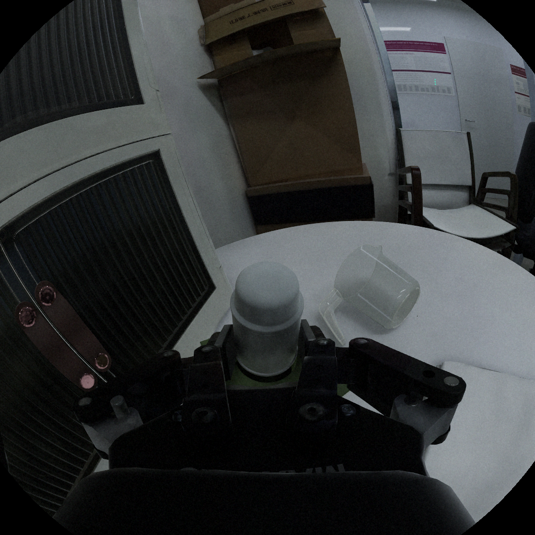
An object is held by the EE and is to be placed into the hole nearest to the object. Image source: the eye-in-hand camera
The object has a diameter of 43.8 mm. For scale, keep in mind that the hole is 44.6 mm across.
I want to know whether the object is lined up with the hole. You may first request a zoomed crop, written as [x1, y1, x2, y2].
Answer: [170, 240, 360, 430]
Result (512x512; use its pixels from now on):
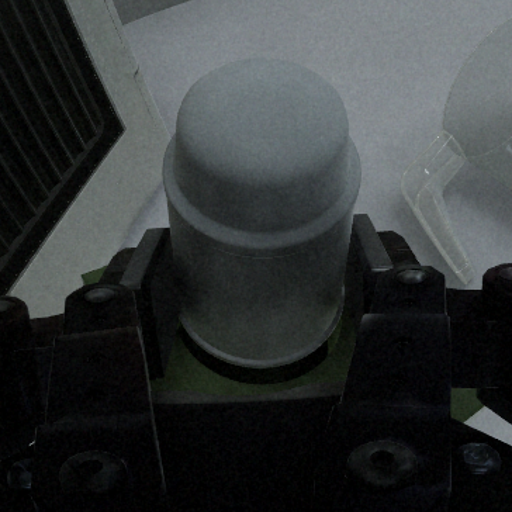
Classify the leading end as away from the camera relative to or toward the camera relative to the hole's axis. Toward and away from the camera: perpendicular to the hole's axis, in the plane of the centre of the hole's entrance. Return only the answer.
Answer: away
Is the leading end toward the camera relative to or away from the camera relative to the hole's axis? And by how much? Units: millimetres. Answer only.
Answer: 2.1 mm away
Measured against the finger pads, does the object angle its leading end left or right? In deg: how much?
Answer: 4.2° left
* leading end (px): (259, 291)
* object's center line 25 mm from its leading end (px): (261, 242)
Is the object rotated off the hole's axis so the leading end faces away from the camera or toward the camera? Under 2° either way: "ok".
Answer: away
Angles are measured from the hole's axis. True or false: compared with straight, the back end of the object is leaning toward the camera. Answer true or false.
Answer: true
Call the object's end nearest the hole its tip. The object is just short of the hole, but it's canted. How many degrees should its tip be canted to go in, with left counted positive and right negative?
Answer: +2.9°
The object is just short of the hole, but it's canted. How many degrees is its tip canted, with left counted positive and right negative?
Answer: -2.9°
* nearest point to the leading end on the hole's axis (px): (260, 298)
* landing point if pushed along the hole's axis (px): (257, 301)
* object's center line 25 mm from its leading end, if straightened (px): (268, 234)
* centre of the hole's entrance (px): (258, 308)
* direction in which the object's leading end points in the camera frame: [-0.03, 0.73, 0.69]
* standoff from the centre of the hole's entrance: 5.0 mm
